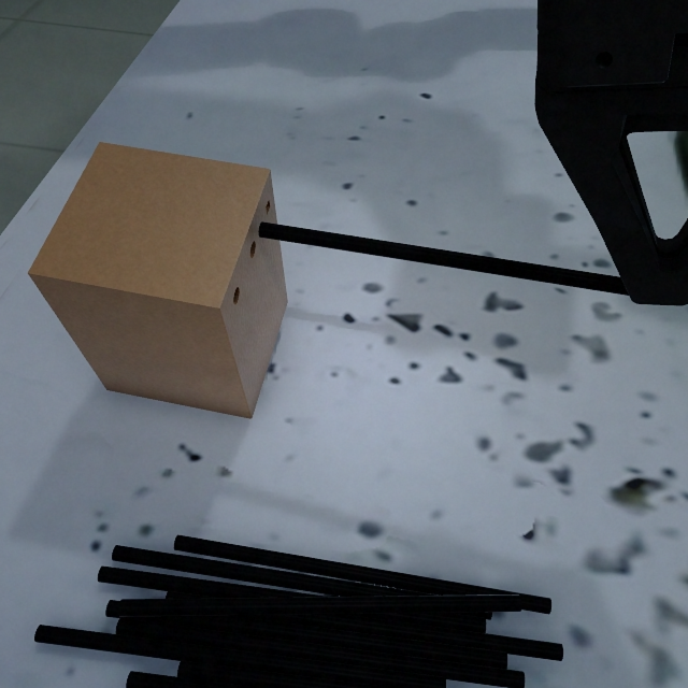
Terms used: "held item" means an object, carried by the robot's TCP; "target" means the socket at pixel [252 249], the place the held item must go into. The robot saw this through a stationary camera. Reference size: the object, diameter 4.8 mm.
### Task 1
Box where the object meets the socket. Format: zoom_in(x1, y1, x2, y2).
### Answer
zoom_in(230, 140, 370, 280)
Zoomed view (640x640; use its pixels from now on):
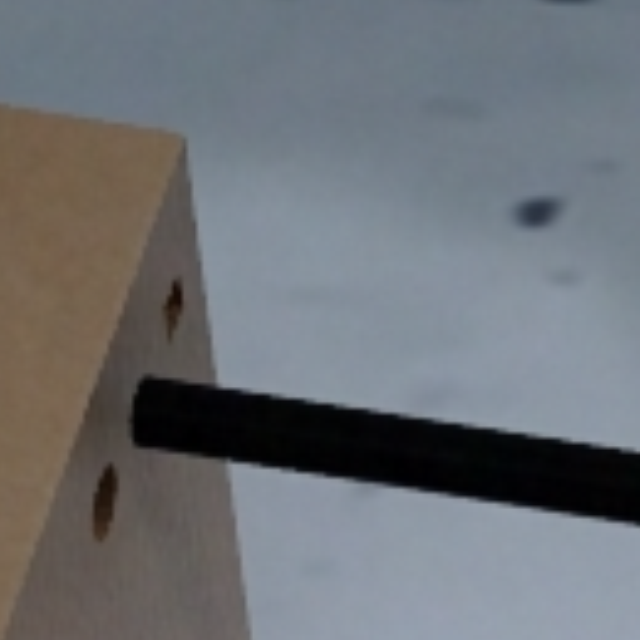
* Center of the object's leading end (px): (142,411)
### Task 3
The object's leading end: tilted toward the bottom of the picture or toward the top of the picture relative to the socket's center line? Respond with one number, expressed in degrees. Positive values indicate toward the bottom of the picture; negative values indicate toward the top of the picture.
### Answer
1
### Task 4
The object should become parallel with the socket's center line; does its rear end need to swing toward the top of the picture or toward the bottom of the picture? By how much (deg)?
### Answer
1 degree down
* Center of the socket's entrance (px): (104,503)
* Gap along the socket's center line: 2 mm
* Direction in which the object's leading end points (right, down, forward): [-0.97, -0.18, 0.17]
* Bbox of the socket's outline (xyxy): [92, 463, 116, 543]
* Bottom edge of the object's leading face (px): (137,447)
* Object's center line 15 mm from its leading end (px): (357,444)
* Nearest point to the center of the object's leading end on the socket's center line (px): (134,508)
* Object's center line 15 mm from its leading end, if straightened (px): (359,448)
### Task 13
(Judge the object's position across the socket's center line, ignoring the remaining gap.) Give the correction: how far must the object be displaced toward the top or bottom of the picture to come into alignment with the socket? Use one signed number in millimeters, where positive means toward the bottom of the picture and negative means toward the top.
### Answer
+7 mm
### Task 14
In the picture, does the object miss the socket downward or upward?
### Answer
It misses upward in the picture.
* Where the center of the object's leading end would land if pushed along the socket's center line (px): (111,406)
